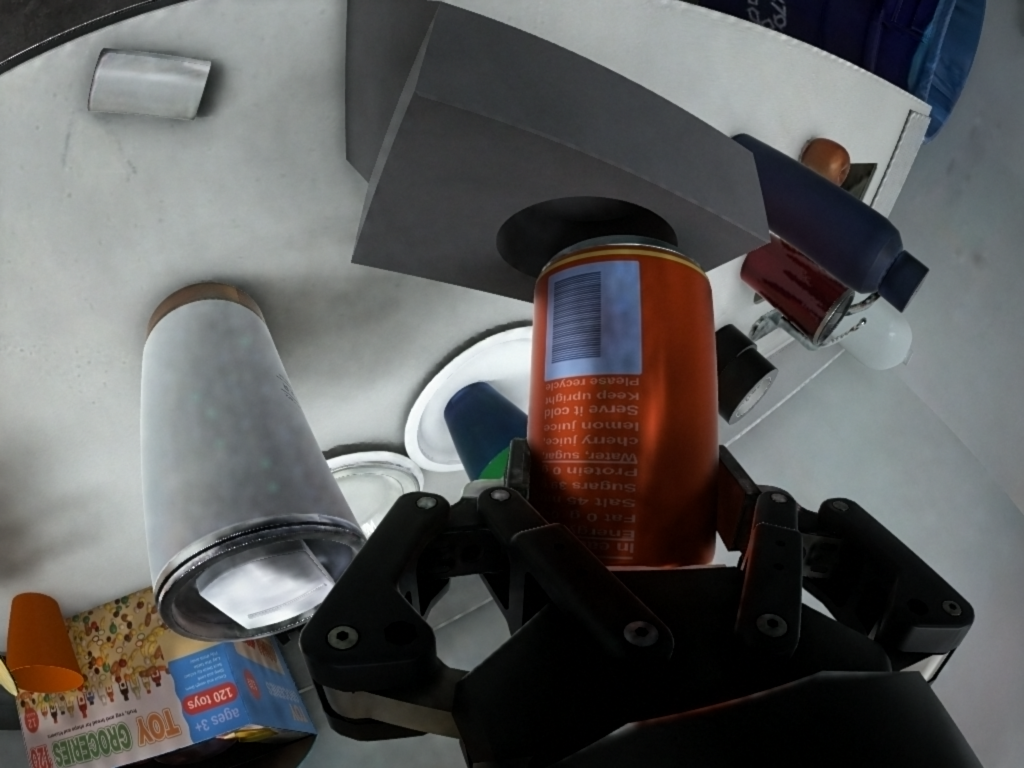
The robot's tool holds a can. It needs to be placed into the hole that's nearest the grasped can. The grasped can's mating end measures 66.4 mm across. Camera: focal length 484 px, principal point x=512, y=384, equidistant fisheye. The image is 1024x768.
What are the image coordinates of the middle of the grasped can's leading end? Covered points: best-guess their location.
x=622, y=268
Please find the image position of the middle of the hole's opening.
x=586, y=248
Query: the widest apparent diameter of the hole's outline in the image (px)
182 px
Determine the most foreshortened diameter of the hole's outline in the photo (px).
89 px
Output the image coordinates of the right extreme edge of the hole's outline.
x=677, y=249
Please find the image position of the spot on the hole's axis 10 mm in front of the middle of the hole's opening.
x=586, y=272
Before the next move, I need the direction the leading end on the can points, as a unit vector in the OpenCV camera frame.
[0.07, -0.98, 0.21]
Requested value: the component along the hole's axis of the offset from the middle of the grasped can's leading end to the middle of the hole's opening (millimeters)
4.9 mm
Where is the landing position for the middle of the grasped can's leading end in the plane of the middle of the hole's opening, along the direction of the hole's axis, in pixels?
x=622, y=257
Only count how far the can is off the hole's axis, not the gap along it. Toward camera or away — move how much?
6.8 mm toward the camera.
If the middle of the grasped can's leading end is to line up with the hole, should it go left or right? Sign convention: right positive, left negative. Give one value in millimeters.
-13.4
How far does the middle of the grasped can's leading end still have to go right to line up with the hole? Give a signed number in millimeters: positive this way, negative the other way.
-13.4
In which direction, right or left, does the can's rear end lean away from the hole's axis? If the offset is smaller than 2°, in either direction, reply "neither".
neither
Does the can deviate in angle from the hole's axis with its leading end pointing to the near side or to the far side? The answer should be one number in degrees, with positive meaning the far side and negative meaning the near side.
-1
